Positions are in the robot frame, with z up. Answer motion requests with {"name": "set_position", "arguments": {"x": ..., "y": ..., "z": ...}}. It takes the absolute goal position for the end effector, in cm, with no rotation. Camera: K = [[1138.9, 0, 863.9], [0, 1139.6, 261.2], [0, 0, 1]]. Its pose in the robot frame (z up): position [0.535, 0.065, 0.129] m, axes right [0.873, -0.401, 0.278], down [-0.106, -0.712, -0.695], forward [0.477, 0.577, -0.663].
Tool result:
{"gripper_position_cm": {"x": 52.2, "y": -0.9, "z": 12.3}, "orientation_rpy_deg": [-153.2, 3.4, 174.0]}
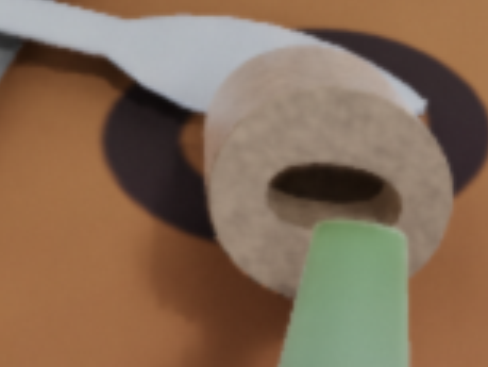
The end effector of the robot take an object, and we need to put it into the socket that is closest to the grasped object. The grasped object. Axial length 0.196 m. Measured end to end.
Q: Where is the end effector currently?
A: {"x": 52.2, "y": -0.9, "z": 12.3}

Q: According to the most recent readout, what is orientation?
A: [-153.2, 3.4, 174.0]

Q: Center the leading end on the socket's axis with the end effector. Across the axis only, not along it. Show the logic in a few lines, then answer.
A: Now at {"x": 52.2, "y": -0.9, "z": 12.3}
Move by {"x": 0.0, "y": -0.1, "z": -0.2}
x: 52.2 + 0.0 = 52.2
y: -0.9 - 0.1 = -1.0
z: 12.3 - 0.2 = 12.1
=> {"name": "set_position", "arguments": {"x": 52.2, "y": -1.0, "z": 12.1}}

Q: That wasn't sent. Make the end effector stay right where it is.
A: {"name": "set_position", "arguments": {"x": 52.2, "y": -0.9, "z": 12.3}}
